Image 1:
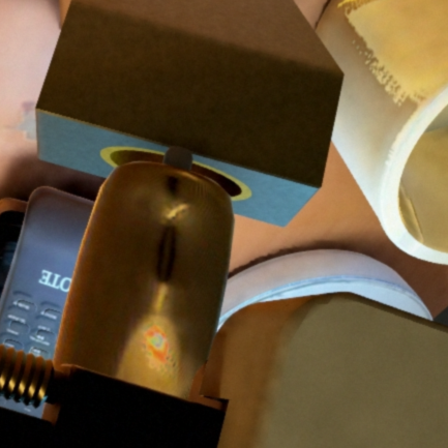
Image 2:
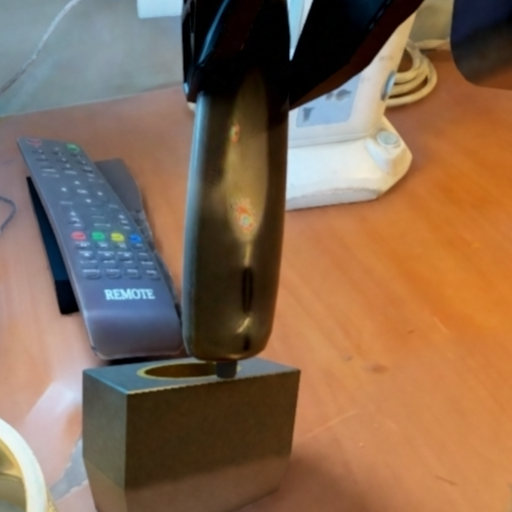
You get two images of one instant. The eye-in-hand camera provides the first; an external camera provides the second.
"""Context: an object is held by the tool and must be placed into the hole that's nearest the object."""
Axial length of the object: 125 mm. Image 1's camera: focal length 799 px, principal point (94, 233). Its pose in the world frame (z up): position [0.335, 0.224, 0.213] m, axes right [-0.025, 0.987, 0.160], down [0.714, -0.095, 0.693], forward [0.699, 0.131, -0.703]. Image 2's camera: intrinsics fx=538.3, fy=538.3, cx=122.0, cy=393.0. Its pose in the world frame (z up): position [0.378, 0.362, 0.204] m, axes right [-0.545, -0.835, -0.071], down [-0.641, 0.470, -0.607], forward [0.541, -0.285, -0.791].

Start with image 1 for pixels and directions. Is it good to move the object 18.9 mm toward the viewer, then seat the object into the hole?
No. That move goes the wrong way. Shift the object 18.9 mm away from the viewer. Then guide it straight in.
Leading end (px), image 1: (179, 152)
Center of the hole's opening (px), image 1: (175, 174)
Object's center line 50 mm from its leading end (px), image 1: (136, 336)
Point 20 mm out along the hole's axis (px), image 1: (158, 239)
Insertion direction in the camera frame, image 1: [0.27, -0.92, 0.30]
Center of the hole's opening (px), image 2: (190, 369)
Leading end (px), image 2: (225, 376)
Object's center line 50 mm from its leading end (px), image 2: (235, 226)
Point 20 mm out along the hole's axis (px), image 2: (193, 317)
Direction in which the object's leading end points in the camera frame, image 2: [-0.01, 0.95, 0.31]
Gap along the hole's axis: 1.8 mm
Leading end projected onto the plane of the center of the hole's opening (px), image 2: (225, 381)
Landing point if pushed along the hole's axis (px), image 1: (181, 146)

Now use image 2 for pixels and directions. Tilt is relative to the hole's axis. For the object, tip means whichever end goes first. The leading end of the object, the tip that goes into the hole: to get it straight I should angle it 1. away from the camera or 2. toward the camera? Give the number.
2

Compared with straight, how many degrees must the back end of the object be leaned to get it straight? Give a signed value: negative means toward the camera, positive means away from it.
+2°
